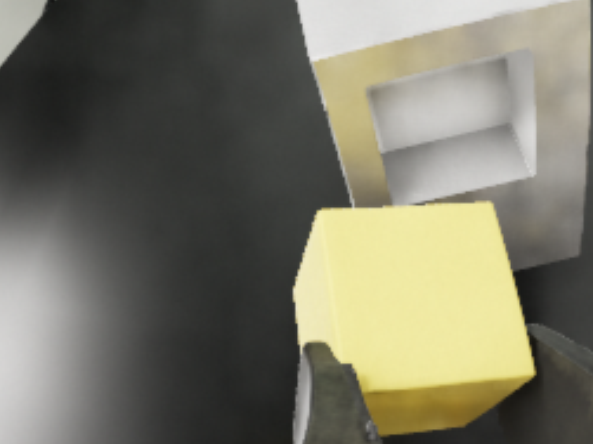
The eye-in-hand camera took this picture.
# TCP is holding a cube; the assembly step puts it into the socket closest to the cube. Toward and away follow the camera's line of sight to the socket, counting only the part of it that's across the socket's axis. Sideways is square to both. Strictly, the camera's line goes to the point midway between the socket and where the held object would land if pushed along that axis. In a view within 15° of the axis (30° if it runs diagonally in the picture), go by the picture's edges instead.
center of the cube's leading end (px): x=386, y=247
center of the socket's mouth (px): x=459, y=133
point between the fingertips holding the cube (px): x=408, y=369
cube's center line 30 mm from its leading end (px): x=412, y=392
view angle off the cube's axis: 64.6 deg
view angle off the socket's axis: 42.0 deg
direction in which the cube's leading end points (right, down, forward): [-0.03, -0.88, 0.48]
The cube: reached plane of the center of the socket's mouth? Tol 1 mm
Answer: no
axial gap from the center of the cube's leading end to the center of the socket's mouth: 25.6 mm
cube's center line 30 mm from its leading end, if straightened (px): x=410, y=375
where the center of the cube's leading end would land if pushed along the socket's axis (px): x=368, y=163
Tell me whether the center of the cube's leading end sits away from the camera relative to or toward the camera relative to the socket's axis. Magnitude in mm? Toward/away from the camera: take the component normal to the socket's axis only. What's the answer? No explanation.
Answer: away, 0.5 mm
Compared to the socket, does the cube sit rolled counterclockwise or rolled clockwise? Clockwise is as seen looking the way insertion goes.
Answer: clockwise
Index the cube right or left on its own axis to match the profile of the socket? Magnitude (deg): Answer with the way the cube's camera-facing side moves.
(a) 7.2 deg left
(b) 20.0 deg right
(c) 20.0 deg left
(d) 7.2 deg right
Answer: c
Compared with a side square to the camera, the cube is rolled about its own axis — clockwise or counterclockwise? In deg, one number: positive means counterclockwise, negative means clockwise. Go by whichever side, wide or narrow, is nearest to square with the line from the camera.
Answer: -19.6
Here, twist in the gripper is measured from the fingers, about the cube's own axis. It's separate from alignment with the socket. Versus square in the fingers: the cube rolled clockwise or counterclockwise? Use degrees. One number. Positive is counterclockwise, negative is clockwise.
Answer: 1.2
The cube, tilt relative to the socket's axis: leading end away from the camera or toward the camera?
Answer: toward
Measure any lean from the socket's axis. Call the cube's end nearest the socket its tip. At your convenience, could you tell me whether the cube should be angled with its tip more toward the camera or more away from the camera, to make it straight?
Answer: Away
